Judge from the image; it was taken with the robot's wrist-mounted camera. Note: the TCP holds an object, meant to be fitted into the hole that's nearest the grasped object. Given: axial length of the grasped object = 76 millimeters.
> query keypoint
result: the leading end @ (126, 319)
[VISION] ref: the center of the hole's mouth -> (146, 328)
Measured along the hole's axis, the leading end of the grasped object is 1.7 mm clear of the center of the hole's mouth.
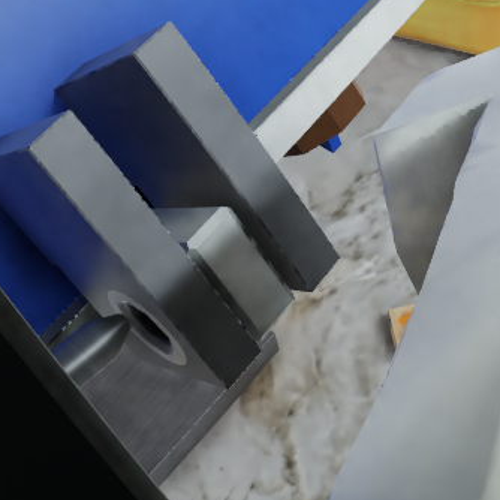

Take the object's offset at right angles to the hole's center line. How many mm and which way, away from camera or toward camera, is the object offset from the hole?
2 mm toward the camera.
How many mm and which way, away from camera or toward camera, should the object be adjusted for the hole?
2 mm away from the camera.
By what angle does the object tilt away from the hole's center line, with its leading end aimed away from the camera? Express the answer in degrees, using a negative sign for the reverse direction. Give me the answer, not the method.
-5
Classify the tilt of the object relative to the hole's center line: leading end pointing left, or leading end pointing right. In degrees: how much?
Right, 7 degrees
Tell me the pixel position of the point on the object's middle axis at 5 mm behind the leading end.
(100, 340)
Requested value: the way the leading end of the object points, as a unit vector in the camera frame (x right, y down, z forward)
[0.77, -0.62, 0.17]
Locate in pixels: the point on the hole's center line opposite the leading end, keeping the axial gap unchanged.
(139, 335)
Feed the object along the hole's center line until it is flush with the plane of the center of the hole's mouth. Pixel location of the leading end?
(133, 311)
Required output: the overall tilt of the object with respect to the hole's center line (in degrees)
8 degrees
